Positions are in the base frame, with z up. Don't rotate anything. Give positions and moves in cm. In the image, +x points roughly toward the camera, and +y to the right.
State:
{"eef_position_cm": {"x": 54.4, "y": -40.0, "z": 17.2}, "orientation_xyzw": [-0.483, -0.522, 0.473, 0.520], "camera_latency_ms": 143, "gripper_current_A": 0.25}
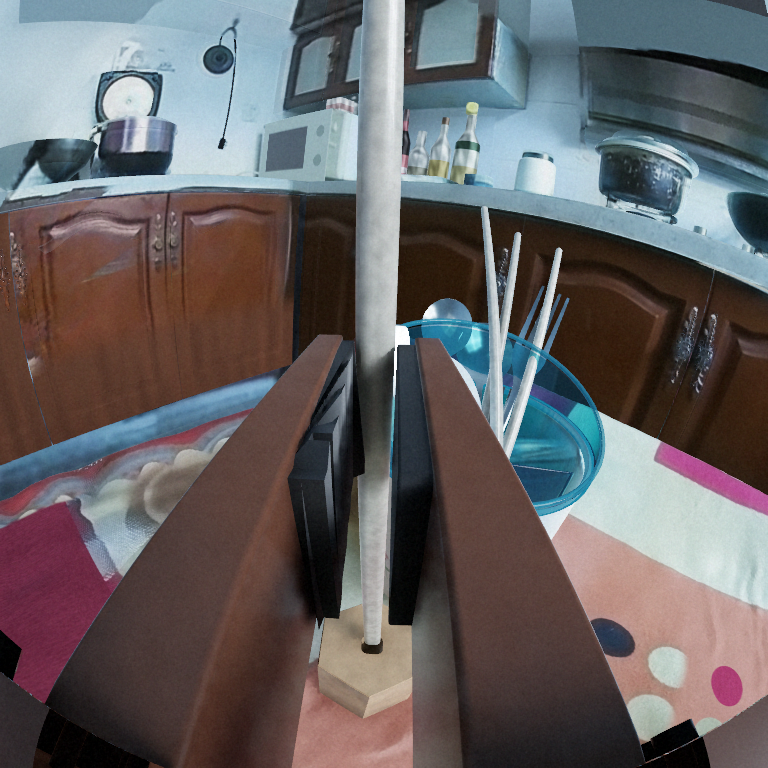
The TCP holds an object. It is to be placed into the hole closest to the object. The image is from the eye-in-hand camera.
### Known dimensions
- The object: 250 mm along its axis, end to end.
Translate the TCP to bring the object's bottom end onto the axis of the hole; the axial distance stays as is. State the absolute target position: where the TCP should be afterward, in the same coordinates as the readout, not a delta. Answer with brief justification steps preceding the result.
Now at {"x": 54.4, "y": -40.0, "z": 17.2}
Move by {"x": 0.1, "y": 0.0, "z": 0.0}
x: 54.4 + 0.1 = 54.5
y: -40.0 + 0.0 = -40.0
z: 17.2 + 0.0 = 17.2
Final answer: {"x": 54.5, "y": -40.0, "z": 17.2}

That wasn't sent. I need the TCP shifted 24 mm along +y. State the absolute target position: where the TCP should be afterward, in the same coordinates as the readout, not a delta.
{"x": 54.4, "y": -37.6, "z": 17.2}
